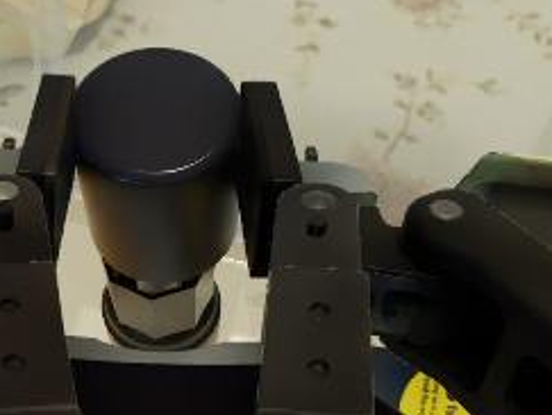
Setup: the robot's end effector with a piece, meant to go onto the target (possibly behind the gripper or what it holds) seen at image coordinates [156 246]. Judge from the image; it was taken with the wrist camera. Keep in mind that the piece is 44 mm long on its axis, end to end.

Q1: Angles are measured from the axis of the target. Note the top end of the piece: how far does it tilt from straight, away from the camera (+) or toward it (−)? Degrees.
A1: 4°

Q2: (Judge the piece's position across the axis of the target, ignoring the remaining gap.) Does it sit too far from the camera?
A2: Yes.

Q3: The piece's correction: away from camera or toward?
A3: Toward the camera.

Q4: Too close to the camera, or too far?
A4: Too far.

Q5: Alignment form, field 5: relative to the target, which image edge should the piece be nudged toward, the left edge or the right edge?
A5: Left edge
